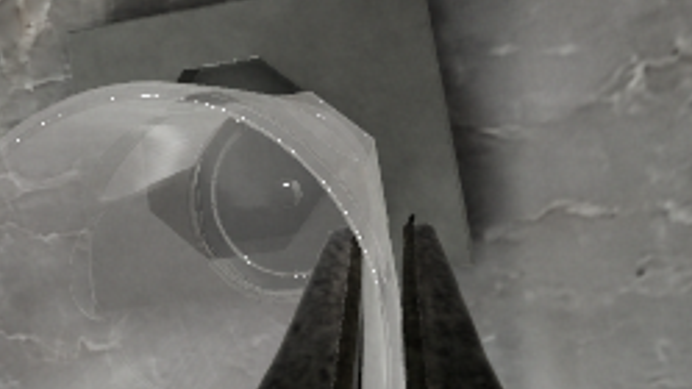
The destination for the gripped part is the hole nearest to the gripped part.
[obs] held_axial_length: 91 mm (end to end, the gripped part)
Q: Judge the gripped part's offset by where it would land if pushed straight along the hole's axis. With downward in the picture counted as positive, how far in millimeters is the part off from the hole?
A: +10.5 mm
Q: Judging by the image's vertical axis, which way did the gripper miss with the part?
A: Down
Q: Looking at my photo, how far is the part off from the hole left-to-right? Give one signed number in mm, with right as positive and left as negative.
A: +19.6 mm
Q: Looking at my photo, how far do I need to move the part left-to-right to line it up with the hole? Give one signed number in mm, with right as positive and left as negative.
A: -19.6 mm
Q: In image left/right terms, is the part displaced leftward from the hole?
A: No
